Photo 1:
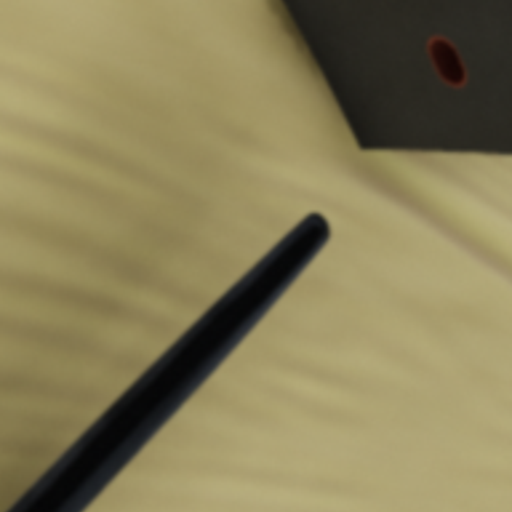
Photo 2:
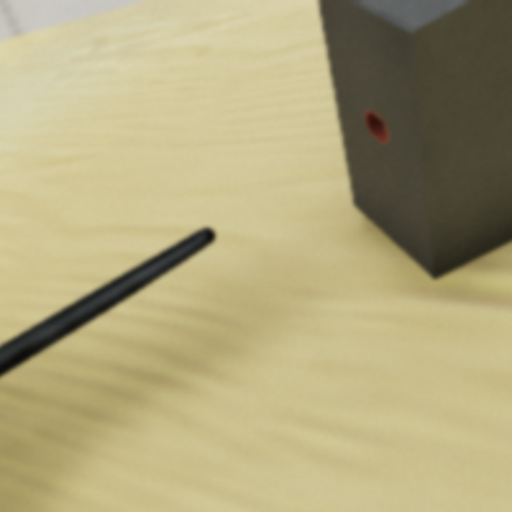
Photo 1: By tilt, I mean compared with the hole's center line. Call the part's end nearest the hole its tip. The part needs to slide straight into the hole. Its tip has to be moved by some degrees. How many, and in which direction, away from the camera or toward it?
3 degrees, away from the camera.
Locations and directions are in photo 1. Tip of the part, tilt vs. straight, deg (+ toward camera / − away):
3°
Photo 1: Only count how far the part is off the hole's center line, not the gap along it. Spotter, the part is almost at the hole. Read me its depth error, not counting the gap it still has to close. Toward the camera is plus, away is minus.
-2.9 mm
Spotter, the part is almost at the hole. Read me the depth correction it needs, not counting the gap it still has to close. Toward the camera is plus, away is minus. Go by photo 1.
+2.9 mm
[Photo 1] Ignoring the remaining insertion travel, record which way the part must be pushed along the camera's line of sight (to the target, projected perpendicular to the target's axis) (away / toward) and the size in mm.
Toward, 2.9 mm
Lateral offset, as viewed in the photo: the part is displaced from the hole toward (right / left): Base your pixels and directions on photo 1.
Right
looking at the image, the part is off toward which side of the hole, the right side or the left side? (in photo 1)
the right side
